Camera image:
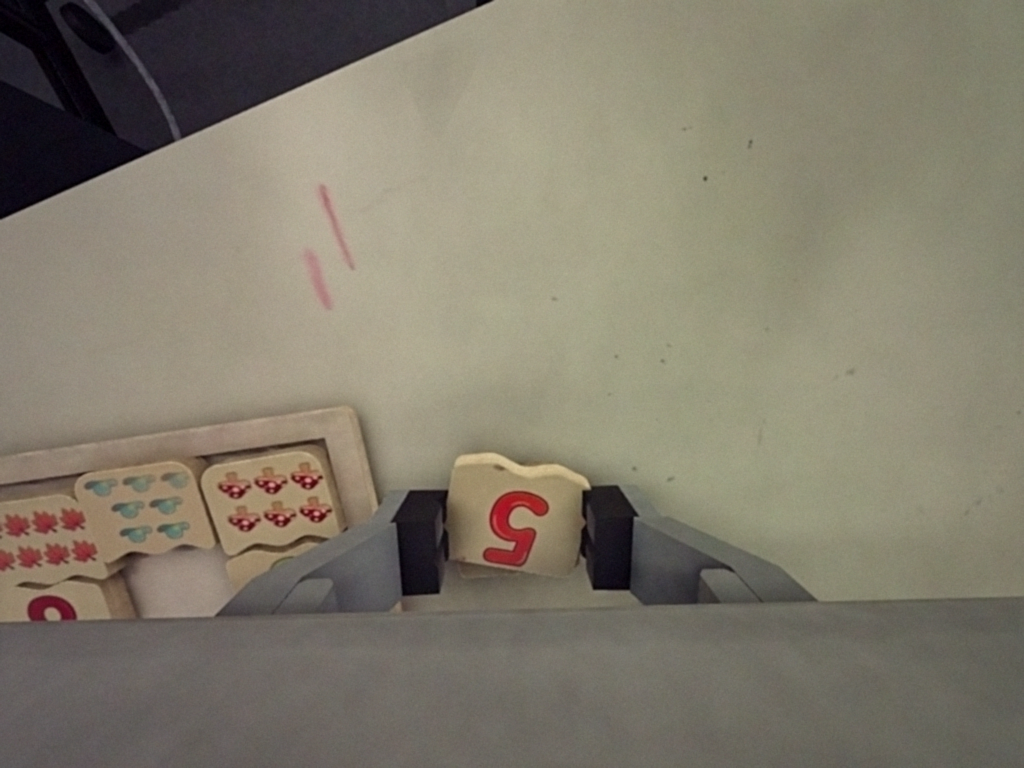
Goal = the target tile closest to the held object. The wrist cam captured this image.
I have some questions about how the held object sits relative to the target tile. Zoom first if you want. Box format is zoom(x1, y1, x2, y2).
zoom(420, 350, 720, 650)
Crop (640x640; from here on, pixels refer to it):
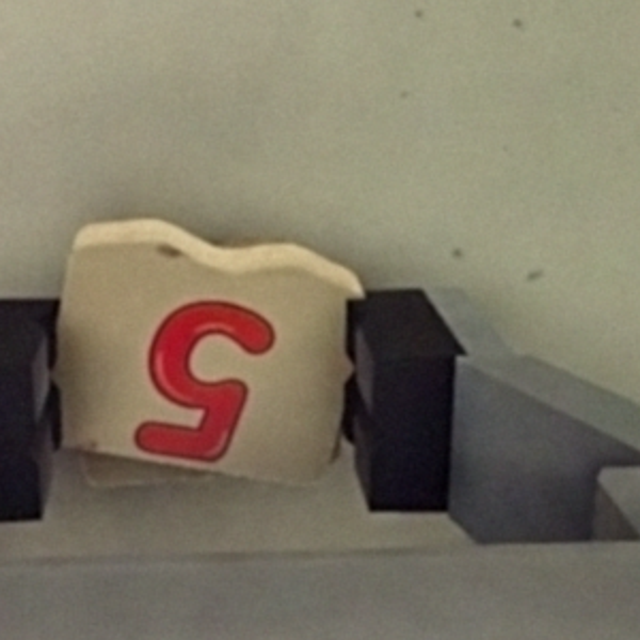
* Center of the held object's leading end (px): (202, 335)
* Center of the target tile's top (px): (204, 383)
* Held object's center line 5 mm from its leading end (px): (203, 358)
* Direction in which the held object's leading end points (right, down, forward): [-0.01, -0.18, 0.98]
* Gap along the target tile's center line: 3.3 mm
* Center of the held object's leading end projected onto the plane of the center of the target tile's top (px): (202, 322)
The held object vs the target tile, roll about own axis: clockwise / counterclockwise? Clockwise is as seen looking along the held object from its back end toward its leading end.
Clockwise
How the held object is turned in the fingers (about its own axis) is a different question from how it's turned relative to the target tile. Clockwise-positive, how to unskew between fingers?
-12°
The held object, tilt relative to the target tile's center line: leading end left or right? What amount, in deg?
0°
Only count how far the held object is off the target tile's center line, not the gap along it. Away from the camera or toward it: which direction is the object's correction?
Away from the camera.
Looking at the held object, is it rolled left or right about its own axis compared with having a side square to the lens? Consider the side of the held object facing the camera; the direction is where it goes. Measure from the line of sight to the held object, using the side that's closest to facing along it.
Right
